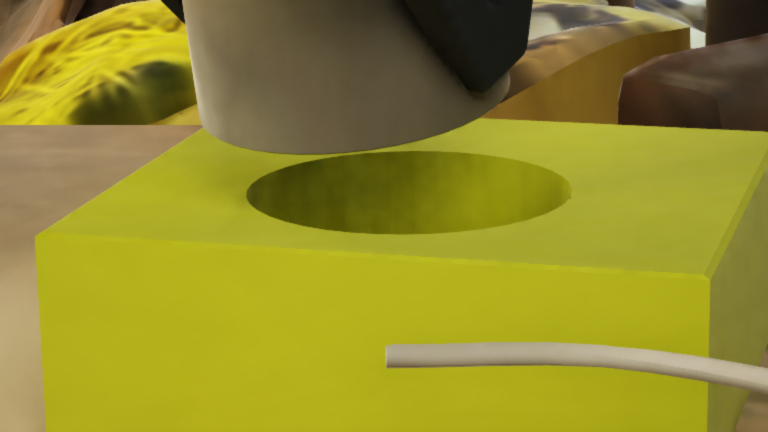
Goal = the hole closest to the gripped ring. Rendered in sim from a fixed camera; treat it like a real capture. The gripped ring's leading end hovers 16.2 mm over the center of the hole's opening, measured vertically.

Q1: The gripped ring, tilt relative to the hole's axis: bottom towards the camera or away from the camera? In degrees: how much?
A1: Away, 7°
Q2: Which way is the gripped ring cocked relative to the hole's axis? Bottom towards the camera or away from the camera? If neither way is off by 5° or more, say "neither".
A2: Away
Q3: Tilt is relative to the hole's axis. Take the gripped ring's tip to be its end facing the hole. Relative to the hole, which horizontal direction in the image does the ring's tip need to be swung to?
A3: Left
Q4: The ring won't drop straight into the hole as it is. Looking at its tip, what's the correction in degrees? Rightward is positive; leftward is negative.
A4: -5°
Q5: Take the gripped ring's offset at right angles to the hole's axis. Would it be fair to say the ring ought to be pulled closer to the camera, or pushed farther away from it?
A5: pulled
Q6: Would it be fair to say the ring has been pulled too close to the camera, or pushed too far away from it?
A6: pushed
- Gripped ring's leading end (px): [354, 99]
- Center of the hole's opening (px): [408, 189]
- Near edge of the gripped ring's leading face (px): [355, 153]
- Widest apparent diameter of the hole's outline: 325 px
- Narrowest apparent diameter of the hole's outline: 83 px
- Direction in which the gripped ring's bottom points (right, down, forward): [0.11, 0.92, 0.37]
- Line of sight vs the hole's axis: 75°
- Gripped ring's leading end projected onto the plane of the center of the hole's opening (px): [356, 187]
